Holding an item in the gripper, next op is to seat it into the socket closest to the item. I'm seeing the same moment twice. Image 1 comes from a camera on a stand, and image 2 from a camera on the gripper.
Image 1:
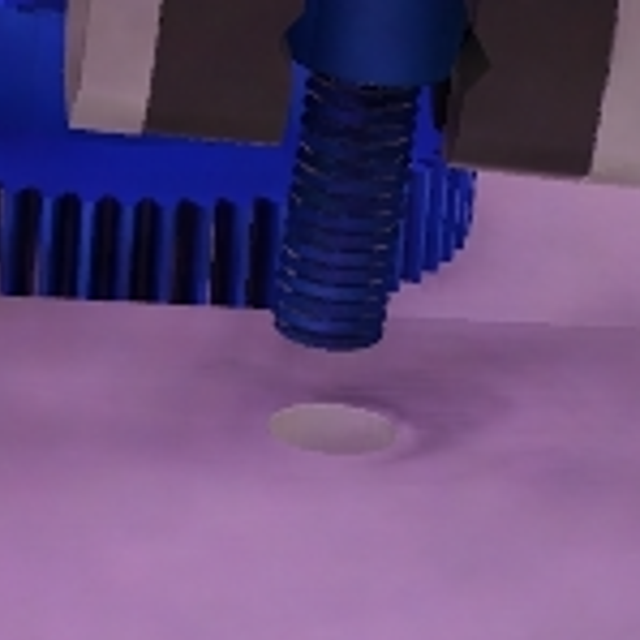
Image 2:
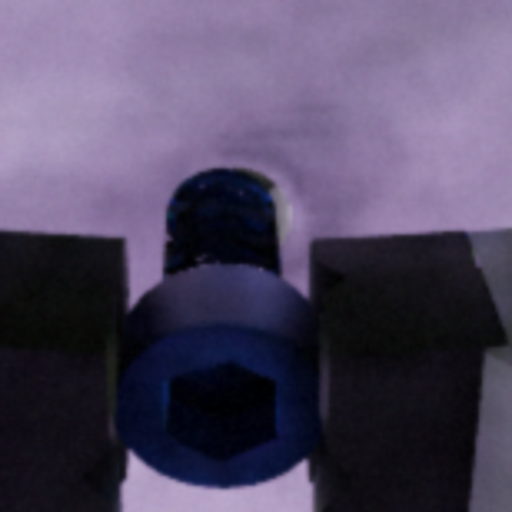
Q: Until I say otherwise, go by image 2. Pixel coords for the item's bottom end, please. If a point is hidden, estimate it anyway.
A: [221, 211]
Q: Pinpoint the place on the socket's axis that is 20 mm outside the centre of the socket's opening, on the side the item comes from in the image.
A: [219, 340]
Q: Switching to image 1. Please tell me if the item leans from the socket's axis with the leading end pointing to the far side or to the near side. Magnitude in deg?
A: 1 degree to the far side
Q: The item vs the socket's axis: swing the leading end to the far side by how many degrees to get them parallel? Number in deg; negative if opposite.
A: -1
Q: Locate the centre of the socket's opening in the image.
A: [333, 427]
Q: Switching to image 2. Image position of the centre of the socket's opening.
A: [234, 217]
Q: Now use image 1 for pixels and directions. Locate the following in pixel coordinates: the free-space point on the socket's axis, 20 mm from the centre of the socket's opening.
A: [356, 160]
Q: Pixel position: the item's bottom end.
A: [326, 328]
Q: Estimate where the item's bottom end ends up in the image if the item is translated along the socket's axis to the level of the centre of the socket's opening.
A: [319, 408]
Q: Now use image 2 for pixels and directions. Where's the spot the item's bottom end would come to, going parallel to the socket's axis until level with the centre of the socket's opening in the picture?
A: [225, 179]
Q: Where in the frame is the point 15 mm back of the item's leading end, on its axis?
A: [220, 309]
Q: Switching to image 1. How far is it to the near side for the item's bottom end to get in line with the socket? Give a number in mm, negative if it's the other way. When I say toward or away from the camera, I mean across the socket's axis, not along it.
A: 3
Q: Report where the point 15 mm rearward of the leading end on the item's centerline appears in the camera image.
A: [355, 129]
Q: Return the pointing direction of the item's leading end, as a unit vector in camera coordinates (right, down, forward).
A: [-0.15, 0.88, 0.44]
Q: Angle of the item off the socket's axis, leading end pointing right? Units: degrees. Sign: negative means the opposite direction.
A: -3
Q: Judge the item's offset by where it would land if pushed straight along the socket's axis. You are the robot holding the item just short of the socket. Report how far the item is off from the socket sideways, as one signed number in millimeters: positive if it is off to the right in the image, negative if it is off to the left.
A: -1 mm
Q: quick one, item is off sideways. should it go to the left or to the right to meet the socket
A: to the right
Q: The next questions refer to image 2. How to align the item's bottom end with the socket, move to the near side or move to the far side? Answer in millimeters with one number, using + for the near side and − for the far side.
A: -3
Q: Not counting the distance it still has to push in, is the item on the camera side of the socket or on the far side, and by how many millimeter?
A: On the camera side, 3 mm.
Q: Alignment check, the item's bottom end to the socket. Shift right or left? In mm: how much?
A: 1 mm right
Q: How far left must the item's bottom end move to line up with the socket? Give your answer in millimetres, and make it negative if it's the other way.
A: -1
